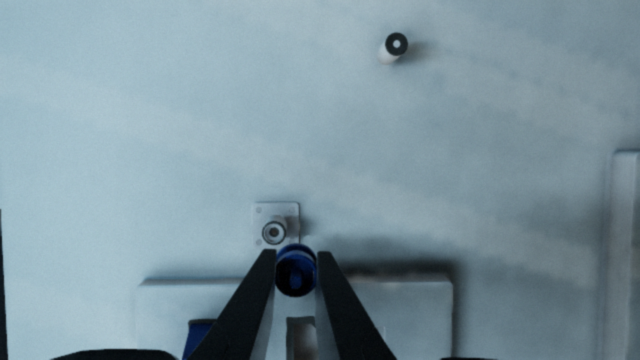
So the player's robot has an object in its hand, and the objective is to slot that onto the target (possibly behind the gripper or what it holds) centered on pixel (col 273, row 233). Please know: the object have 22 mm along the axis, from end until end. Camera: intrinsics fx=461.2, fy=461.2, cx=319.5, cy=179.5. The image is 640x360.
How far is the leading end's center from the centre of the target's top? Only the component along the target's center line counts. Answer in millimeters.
Unclear from nearly end-on: roughly 0 to 14 mm. A look from the side would help.

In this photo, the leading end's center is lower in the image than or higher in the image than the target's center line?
Lower
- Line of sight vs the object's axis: 14°
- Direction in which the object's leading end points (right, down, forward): [-0.06, -0.07, 1.00]
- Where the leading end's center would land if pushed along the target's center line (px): (295, 260)
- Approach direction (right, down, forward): [-0.05, -0.08, 1.00]
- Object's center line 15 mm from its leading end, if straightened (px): (295, 276)
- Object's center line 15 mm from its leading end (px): (295, 276)
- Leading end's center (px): (295, 263)
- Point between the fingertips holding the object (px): (292, 261)
